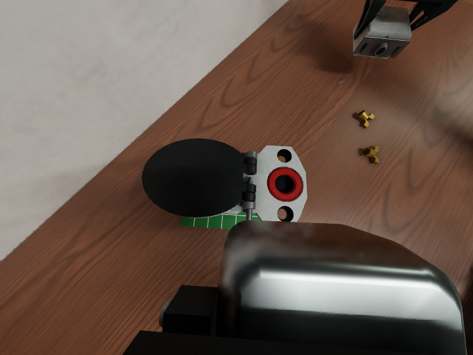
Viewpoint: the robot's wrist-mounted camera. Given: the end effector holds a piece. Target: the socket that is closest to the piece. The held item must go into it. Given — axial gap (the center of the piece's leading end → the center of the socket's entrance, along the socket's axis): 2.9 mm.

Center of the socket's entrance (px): (250, 173)
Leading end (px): (250, 176)
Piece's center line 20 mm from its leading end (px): (249, 195)
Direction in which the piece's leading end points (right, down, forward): [0.05, -0.97, 0.24]
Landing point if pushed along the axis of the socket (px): (250, 174)
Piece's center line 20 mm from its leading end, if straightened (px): (249, 195)
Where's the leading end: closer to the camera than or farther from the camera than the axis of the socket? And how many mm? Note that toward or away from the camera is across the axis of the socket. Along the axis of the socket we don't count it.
Unclear from this view: probably between 7 mm closer and 10 mm farther. A closer look or another angle would help.
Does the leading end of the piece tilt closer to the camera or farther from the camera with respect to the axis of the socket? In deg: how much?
0.5° farther
